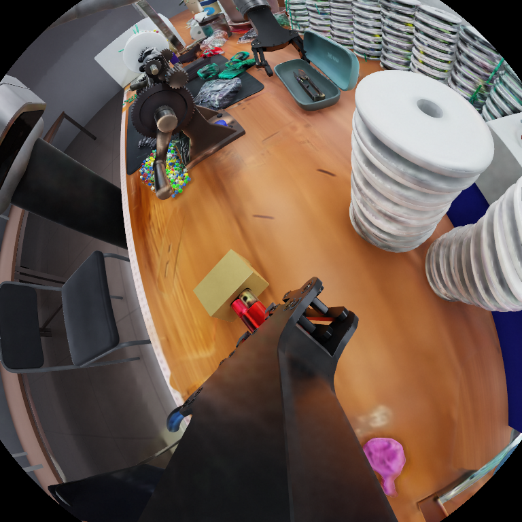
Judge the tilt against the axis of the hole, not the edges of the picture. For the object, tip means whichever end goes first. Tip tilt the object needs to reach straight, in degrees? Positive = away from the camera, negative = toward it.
-7°
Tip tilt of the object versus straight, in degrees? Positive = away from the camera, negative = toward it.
+7°
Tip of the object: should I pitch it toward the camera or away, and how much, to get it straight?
Toward, 7°
